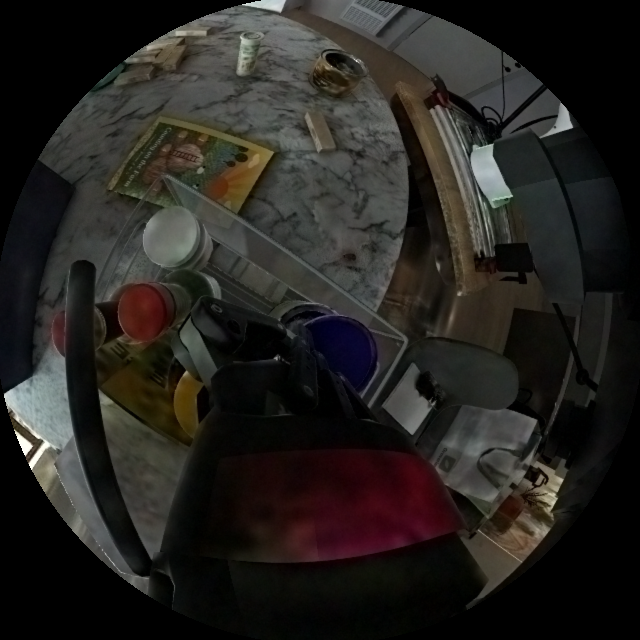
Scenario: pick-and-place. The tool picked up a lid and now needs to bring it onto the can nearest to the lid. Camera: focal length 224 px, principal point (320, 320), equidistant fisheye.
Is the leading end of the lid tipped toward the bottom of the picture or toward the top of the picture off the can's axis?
up
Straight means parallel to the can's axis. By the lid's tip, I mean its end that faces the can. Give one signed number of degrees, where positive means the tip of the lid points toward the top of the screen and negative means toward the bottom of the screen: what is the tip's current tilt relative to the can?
5.7
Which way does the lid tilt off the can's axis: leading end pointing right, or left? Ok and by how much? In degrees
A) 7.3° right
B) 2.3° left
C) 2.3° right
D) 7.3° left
A
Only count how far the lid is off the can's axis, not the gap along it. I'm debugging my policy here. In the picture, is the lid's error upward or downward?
Downward
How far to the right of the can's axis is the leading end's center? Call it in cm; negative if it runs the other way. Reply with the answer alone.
0.4
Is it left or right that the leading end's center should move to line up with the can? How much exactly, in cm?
left, 0.4 cm
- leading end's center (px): (329, 361)
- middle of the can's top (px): (311, 345)
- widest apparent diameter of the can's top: 84 px
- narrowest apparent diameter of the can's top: 76 px
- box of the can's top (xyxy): [269, 302, 348, 383]
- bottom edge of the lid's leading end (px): (327, 401)
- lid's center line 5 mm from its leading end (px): (331, 364)
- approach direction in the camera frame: [-0.37, -0.14, 0.92]
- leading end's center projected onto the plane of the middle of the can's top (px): (314, 350)
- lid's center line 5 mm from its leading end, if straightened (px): (331, 363)
